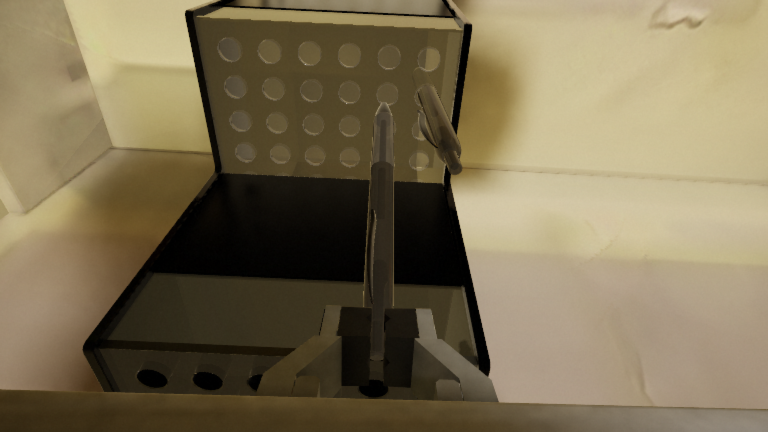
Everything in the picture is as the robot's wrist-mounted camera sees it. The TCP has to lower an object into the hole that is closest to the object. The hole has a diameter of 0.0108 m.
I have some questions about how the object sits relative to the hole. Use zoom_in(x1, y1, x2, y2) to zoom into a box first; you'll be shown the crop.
zoom_in(350, 60, 450, 160)
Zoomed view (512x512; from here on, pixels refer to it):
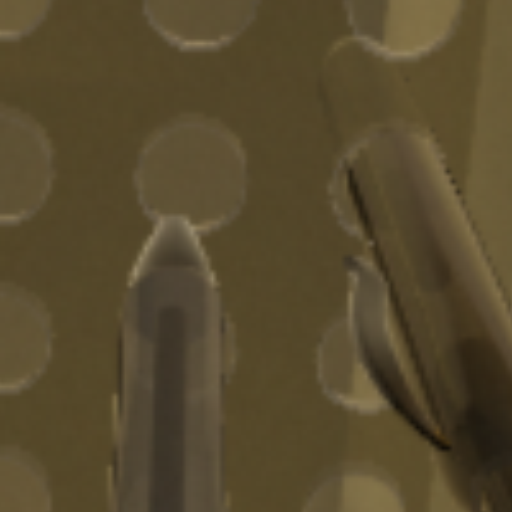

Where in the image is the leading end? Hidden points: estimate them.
(174, 225)

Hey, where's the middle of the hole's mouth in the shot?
(191, 180)

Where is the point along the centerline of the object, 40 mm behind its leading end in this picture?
(168, 460)

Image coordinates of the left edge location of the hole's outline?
(139, 176)

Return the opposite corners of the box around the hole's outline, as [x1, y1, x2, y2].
[139, 128, 243, 230]

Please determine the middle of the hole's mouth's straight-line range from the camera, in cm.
23.7 cm

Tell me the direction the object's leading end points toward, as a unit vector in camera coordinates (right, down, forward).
[0.02, -0.72, 0.69]

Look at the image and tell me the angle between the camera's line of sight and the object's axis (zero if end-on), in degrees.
31°

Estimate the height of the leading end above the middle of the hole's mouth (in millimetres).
2.6 mm

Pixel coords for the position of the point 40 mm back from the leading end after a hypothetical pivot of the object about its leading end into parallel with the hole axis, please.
(162, 381)

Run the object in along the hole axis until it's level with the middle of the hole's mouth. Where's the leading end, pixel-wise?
(175, 217)

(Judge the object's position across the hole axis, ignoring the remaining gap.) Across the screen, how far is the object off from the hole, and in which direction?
1.4 mm to the left

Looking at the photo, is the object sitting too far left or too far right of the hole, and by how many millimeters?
Too far left, 1.4 mm

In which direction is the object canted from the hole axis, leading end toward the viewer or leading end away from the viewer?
toward

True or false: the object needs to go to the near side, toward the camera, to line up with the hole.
True

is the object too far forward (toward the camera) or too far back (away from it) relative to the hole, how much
too far back, 4.1 mm

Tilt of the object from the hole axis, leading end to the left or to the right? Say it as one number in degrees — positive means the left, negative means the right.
1
